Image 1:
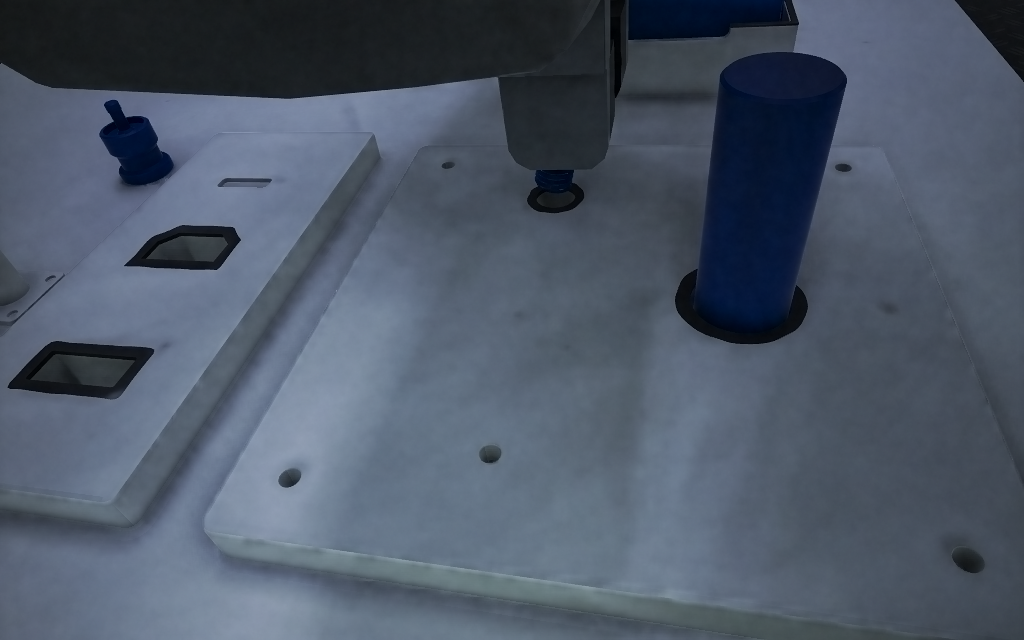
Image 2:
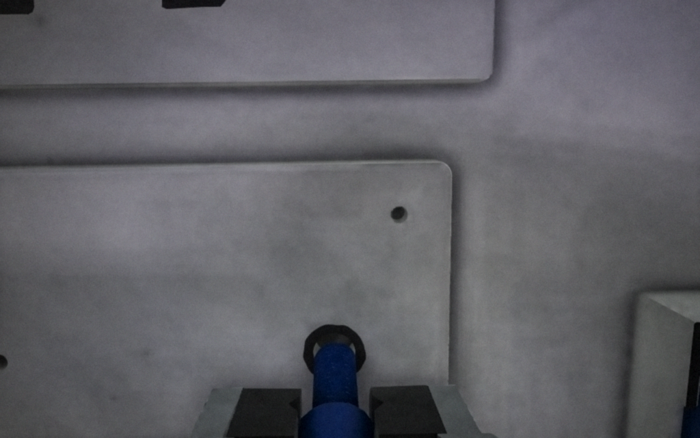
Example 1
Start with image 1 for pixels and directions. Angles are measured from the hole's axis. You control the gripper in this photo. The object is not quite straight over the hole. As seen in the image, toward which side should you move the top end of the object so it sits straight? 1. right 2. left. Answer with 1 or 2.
2
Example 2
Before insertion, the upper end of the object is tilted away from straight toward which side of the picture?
Right
